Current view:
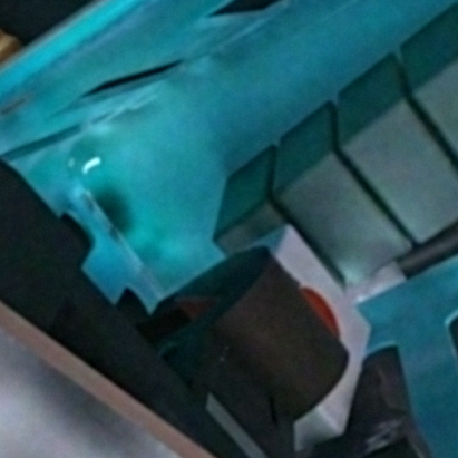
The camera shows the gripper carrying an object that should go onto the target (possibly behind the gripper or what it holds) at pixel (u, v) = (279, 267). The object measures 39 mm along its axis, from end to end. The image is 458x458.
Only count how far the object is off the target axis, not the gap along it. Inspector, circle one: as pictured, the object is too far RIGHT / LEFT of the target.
Right

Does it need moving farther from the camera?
Yes.

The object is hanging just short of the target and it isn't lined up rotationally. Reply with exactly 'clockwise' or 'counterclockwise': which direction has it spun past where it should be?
clockwise

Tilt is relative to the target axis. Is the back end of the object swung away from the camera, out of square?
Yes

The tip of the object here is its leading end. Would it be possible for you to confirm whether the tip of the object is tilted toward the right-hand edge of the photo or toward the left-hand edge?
It is tilted toward the right-hand edge.

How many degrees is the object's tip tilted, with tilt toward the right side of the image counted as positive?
11.1°

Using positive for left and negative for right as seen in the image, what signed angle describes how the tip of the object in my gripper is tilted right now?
-11.1°
